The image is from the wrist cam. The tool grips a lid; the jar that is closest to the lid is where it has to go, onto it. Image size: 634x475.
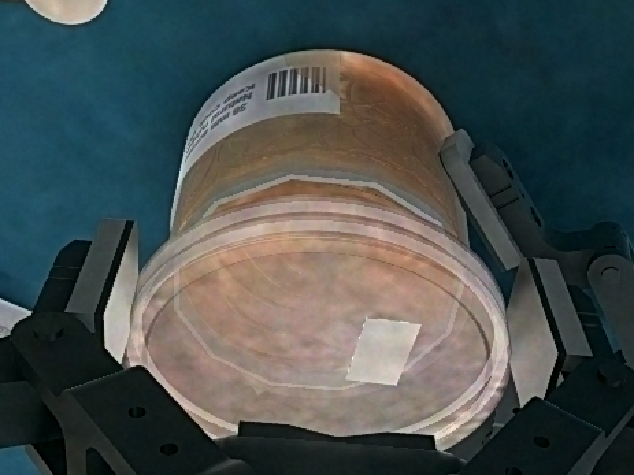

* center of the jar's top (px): (318,295)
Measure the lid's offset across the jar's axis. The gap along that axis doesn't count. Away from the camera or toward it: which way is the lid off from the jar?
toward
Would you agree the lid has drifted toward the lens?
Yes
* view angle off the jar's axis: 43°
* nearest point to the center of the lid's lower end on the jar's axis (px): (315,383)
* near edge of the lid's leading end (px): (323,194)
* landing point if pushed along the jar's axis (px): (321,249)
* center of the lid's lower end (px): (319,337)
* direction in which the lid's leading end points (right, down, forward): [0.00, -0.76, 0.66]
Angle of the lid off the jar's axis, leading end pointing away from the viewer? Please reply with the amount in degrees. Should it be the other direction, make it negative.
-4
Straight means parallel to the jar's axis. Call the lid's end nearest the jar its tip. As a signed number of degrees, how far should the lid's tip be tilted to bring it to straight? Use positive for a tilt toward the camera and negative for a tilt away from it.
-4°
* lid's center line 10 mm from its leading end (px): (317,371)
